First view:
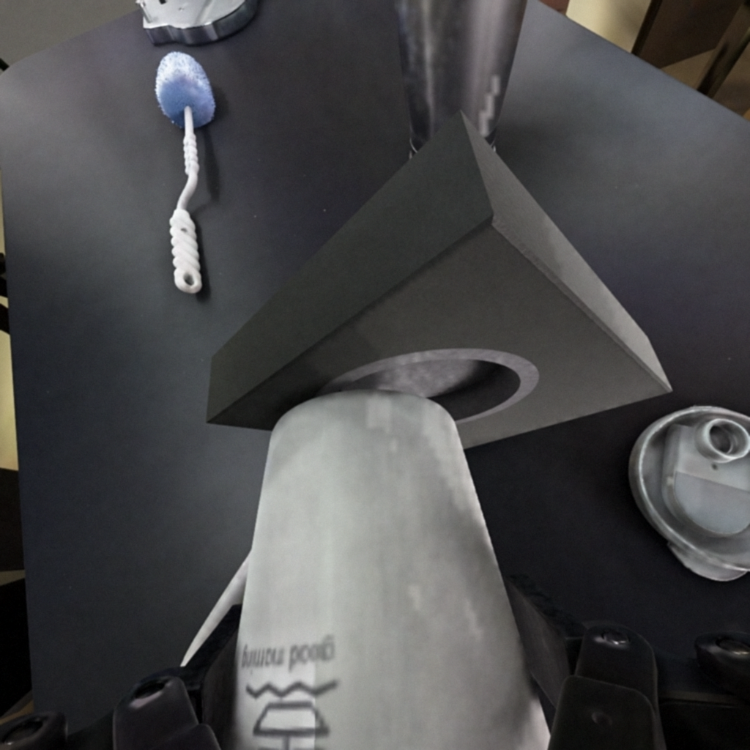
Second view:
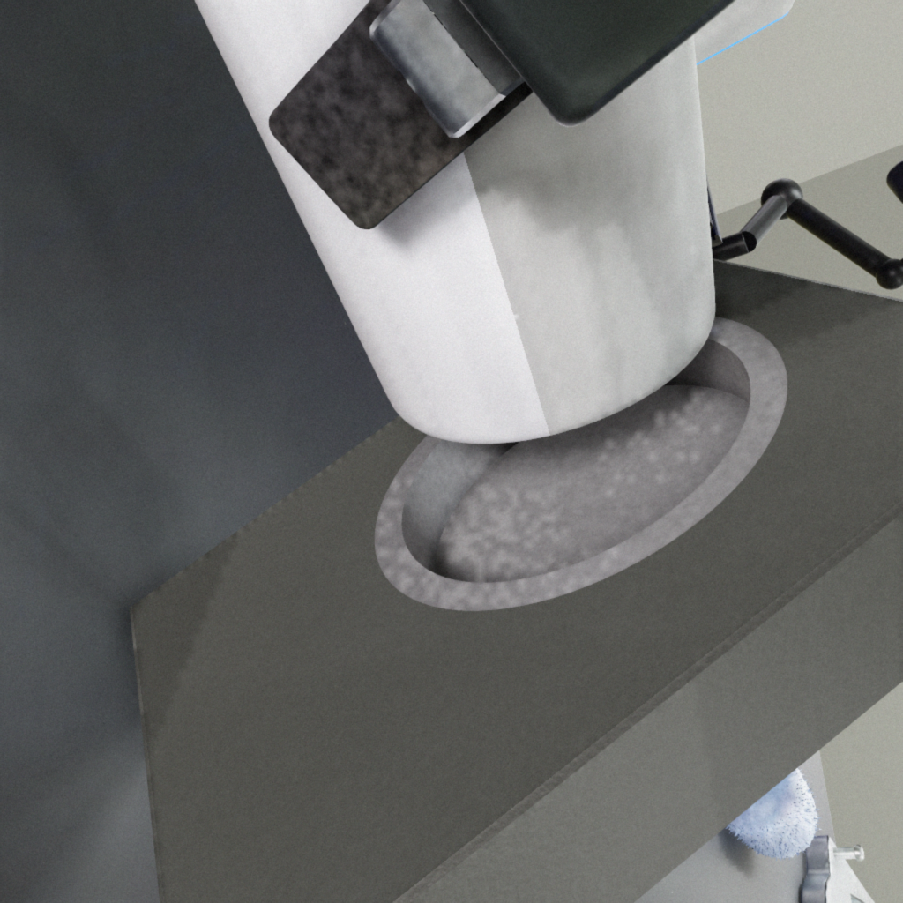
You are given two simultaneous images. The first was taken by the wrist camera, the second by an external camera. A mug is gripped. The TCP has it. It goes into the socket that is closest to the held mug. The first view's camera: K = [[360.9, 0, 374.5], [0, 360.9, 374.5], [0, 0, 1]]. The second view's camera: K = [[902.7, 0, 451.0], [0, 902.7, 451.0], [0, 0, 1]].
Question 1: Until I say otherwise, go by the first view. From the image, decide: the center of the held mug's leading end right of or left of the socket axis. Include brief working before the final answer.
Leading end at (365, 435), socket at (423, 401)
Gap along the axis ≈ 9.3 mm
Pushed straight in, it lands at (363, 413)
Its miss has a component of 61.7 px left
Scale that way ≈ 2.5 px/mm
Offset = 61.7 / 2.5 = 24.7 mm
Final answer: Left
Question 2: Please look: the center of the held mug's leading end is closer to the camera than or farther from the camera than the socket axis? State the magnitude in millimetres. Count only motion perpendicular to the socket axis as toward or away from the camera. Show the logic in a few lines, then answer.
The first view: leading end at (365, 435), socket at (423, 401)
The second view: leading end at (547, 347), socket at (564, 444)
Let g be the gap along the axis, d the offset away from the first view's camera, and s the offset to the right in the first view
s ≈ -24.7 mm
In the first view it looks 9.6 mm out along the axis: 0.95 g + 0.32 d + 0.03 s = 9.6
In the second view it looks 7.0 mm across the axis (right is positive): -0.89 d - 0.45 s = 7.0
Solving: g = 9.3 mm, d = 4.6 mm
Final answer: Farther, 4.6 mm
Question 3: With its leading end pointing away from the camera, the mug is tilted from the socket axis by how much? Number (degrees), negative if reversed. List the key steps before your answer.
If it were straight, the mug would be seen about 75° from end-on
It's seen about 64° from end-on
Its back end leans 75 - 64 = 11° closer to the camera, so its leading end points farther from the camera
Final answer: 11
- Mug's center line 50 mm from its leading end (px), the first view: (376, 578)
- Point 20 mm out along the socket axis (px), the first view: (432, 452)
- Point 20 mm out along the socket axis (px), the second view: (520, 365)
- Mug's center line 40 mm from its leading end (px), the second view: (496, 173)
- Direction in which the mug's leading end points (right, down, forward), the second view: [0.30, 0.77, 0.56]
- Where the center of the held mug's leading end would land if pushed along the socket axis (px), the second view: (564, 380)
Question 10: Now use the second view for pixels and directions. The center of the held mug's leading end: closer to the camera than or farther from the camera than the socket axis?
Farther
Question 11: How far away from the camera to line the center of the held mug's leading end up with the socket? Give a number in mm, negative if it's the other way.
-24.2
